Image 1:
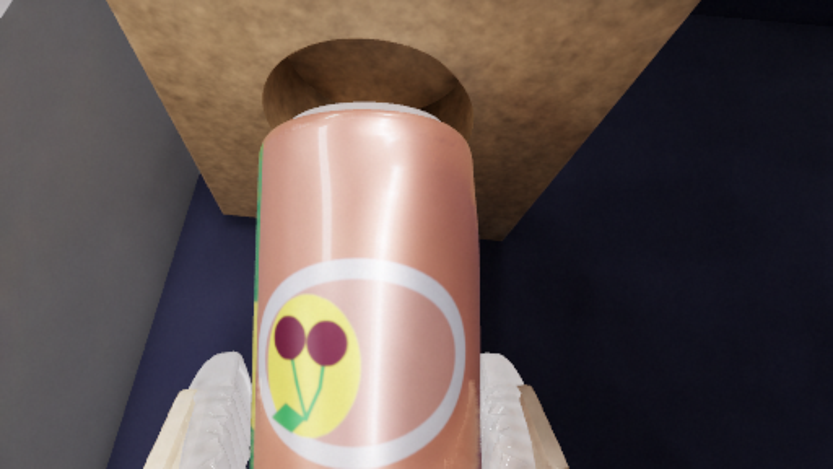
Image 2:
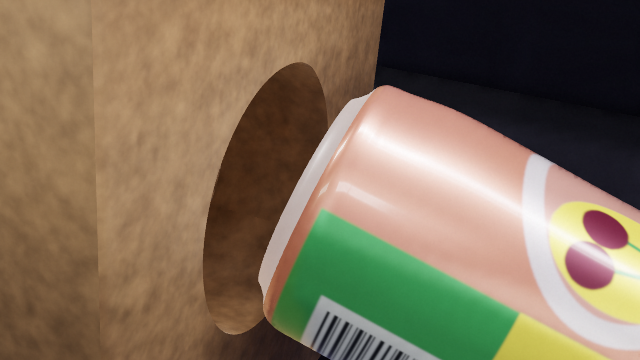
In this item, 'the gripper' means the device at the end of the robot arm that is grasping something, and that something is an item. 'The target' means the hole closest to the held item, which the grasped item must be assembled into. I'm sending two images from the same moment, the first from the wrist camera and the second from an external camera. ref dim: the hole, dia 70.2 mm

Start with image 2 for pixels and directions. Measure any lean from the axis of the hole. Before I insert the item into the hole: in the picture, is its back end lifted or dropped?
Dropped
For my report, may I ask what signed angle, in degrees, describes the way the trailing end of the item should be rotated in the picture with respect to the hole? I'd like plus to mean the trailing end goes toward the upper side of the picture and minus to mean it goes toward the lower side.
+13°
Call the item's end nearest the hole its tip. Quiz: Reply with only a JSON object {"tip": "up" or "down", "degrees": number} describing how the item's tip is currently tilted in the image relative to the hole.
{"tip": "up", "degrees": 13}
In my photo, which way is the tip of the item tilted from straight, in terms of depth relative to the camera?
Toward the camera
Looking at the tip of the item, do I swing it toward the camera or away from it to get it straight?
Away
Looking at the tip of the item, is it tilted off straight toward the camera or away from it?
Toward
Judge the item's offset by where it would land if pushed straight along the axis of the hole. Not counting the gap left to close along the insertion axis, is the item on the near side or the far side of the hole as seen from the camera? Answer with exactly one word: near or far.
near
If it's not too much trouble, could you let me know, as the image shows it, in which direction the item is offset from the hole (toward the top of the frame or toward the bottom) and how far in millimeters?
Toward the top of the frame, 4.3 mm
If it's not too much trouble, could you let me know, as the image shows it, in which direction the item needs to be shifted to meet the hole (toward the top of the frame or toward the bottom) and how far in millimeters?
Toward the bottom of the frame, 4.3 mm
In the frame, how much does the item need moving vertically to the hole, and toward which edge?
4.3 mm, toward the bottom edge
